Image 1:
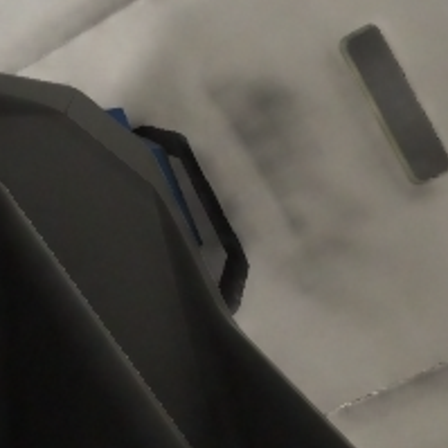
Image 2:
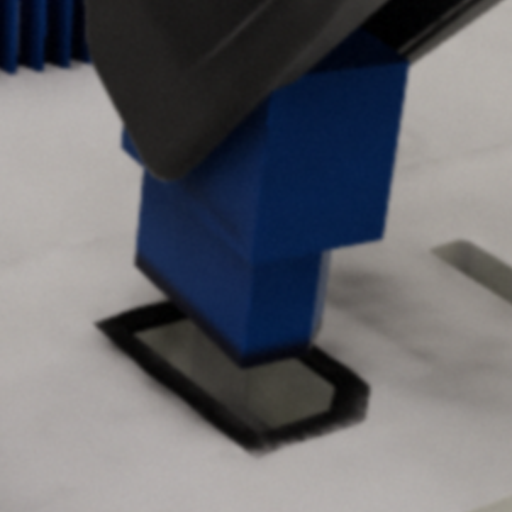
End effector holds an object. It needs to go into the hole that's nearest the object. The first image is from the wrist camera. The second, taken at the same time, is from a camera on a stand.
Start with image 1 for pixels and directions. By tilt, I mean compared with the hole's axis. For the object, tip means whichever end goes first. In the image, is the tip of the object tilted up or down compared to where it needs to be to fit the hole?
up

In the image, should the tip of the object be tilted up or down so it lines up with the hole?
down

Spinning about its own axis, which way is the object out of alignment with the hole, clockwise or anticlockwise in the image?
It's out clockwise.

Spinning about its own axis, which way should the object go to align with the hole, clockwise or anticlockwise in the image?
It should go anticlockwise.

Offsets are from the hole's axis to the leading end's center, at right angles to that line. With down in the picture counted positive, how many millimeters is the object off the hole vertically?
-2.2 mm
